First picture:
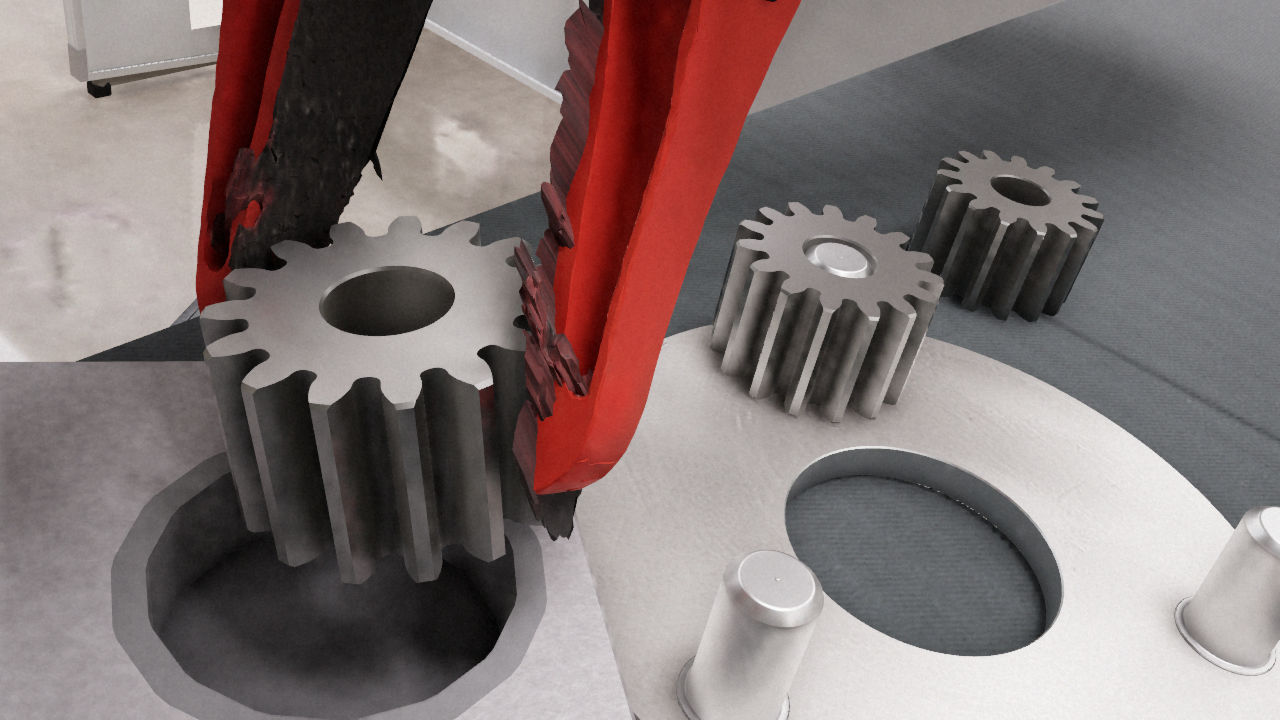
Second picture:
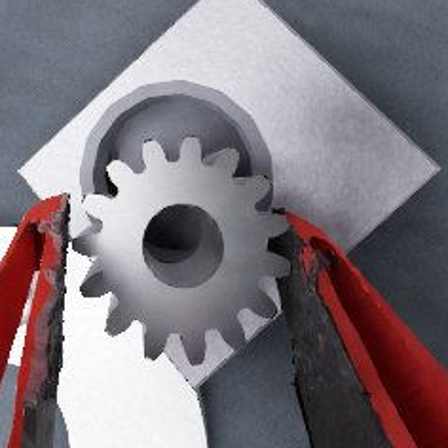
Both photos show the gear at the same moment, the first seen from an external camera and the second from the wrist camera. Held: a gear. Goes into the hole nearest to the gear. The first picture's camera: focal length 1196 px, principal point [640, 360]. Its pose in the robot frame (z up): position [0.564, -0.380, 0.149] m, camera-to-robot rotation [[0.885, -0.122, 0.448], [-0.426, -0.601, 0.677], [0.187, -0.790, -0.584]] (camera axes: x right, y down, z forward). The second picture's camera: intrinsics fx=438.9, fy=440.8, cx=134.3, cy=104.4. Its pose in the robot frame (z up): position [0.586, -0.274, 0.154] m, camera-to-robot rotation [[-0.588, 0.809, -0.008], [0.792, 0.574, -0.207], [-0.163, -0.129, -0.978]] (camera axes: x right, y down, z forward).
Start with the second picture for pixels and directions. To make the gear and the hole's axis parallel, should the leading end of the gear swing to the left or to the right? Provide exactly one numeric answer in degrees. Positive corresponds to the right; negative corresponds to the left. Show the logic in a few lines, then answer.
Leading end at [170, 231]
20 mm back along its center line: [179, 241]
If it were straight, that would be at [162, 246]
The difference has a component of 16.8 px to the right
At about 4.92 px/mm, that's 16.8 / 4.92 = 3.4 mm
Its tail end leans asin(3.4 / 20) = 10° that way, so its leading end points to the left
So: 10

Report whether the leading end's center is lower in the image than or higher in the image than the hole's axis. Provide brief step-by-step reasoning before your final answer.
Leading end at [170, 231], hole at [173, 175]
Gap along the axis ≈ 7.3 mm
Pushed straight in, it lands at [173, 227]
Its miss has a component of 51.6 px toward the bottom of the picture
Scale that way ≈ 3.85 px/mm
Offset = 51.6 / 3.85 = 13.4 mm
So: lower

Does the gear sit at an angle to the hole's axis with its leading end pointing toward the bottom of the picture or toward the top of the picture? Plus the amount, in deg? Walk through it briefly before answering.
Leading end at [170, 231]
20 mm back along its center line: [179, 241]
If it were straight, that would be at [162, 246]
The difference has a component of 5.4 px toward the top of the picture
At about 5.1 px/mm, that's 5.4 / 5.1 = 1.1 mm
Its tail end leans asin(1.1 / 20) = 3° that way, so its leading end points toward the bottom of the picture
So: 3° down
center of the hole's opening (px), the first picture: [338, 568]
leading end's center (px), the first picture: [409, 468]
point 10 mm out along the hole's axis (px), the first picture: [341, 510]
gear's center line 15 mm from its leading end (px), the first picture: [396, 373]
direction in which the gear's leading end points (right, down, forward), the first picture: [-0.01, 0.82, 0.57]
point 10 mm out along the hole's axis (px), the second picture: [170, 177]
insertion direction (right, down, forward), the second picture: [0.16, 0.13, 0.98]
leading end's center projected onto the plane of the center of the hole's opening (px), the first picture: [405, 509]
